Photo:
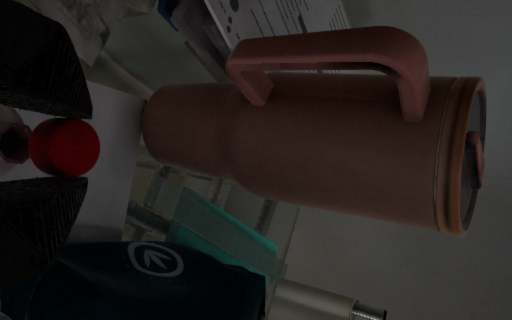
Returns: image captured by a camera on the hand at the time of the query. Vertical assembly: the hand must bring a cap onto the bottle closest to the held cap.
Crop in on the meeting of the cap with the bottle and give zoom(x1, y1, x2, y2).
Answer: zoom(0, 70, 130, 200)
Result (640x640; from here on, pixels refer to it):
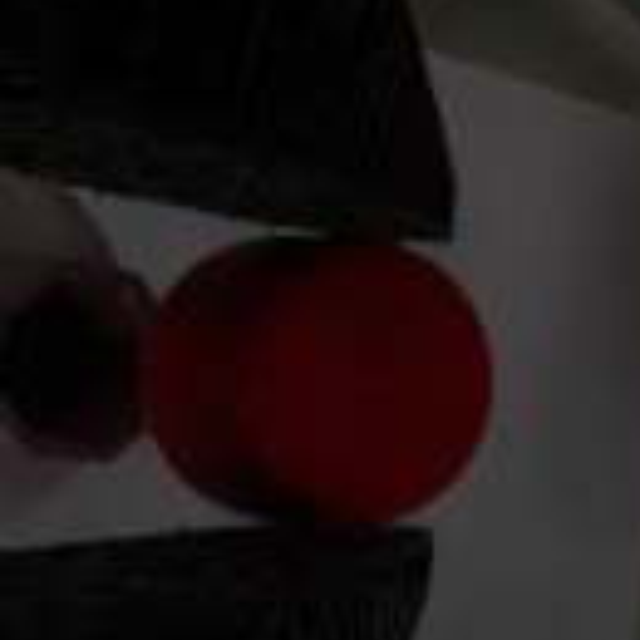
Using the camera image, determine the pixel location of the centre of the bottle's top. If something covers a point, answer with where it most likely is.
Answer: [84, 362]
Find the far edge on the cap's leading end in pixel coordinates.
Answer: [394, 397]
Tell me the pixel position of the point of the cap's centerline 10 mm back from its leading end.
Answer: [340, 380]
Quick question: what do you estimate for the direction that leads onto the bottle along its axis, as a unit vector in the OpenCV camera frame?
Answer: [-0.83, -0.10, 0.55]
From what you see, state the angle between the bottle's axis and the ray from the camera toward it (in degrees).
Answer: 29
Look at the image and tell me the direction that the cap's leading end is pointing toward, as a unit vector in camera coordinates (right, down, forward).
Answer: [-0.82, -0.04, 0.57]
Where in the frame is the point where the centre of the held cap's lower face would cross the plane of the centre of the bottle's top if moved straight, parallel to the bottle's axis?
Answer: [112, 354]
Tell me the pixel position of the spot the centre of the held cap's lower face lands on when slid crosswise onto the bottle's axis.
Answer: [242, 386]
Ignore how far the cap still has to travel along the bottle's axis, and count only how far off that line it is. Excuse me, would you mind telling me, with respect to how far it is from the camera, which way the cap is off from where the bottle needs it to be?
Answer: Too far from the camera
